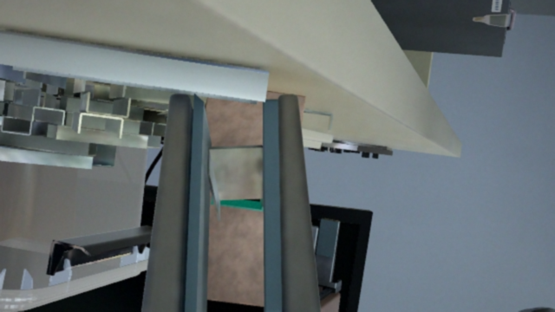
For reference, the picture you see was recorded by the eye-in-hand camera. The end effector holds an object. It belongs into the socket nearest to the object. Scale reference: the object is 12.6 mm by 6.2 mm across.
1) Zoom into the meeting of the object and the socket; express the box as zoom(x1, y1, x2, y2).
zoom(130, 102, 340, 312)
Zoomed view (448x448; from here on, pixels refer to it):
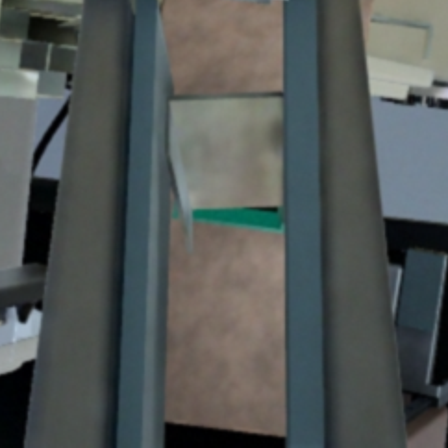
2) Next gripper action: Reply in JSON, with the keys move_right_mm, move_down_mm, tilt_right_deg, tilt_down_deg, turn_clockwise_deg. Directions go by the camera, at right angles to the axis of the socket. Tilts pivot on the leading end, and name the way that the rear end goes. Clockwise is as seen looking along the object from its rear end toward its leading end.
{"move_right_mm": -0.6, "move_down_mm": -2.8, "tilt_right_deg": 2, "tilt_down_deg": 24, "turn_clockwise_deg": 10}
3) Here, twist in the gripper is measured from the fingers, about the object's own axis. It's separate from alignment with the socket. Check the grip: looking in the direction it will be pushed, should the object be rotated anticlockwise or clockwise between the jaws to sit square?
It should be rotated clockwise between the jaws.
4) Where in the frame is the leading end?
[238, 226]
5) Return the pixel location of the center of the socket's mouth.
[234, 195]
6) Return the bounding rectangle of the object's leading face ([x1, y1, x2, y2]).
[187, 201, 289, 252]
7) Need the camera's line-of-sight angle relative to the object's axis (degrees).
17°
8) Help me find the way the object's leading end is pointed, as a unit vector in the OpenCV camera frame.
[-0.02, 0.38, 0.93]
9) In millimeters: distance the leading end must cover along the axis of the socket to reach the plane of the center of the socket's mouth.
Can't tell exactly from nearly end-on: roughly 9 to 27 mm. A look from the side would settle it.
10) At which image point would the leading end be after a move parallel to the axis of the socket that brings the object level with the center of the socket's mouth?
[238, 216]
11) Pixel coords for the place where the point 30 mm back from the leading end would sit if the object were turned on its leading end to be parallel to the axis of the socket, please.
[237, 261]
